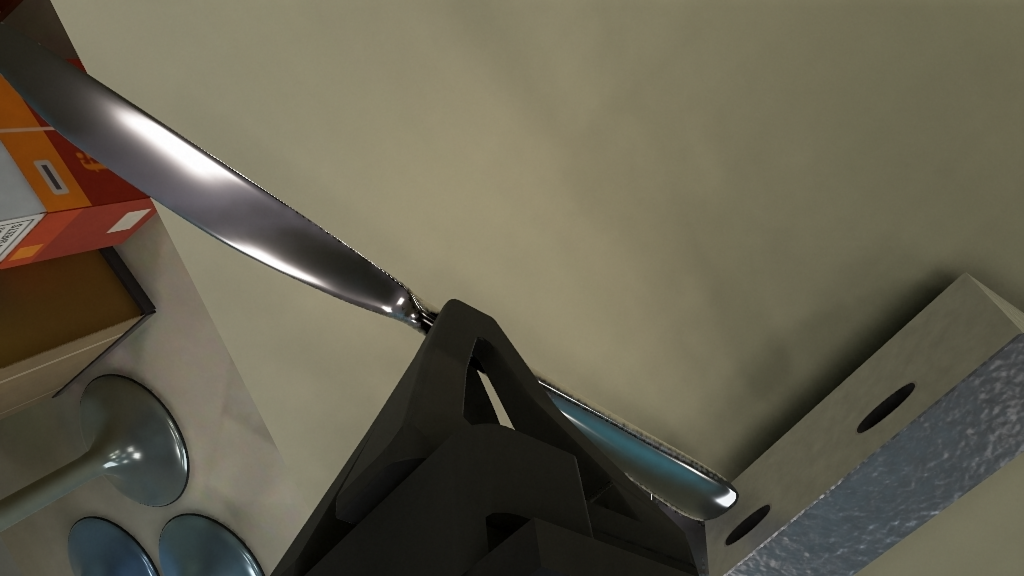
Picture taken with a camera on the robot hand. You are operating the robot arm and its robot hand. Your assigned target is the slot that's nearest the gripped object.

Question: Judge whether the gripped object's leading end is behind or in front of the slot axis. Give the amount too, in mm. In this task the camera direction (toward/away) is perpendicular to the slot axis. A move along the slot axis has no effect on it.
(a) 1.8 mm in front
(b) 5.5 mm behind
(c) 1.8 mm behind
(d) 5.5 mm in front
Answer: b

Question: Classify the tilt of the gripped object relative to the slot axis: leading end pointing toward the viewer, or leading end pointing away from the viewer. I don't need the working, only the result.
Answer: Away

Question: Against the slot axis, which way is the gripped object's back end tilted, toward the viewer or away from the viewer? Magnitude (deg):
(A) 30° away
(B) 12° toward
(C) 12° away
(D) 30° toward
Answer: B
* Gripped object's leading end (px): [725, 510]
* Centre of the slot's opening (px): [747, 525]
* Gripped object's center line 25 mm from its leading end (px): [665, 472]
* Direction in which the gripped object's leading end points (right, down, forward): [0.79, 0.54, 0.30]
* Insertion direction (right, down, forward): [0.83, 0.54, 0.09]
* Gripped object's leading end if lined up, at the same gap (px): [732, 516]
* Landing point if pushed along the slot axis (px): [739, 519]
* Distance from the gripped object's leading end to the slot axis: 5.5 mm
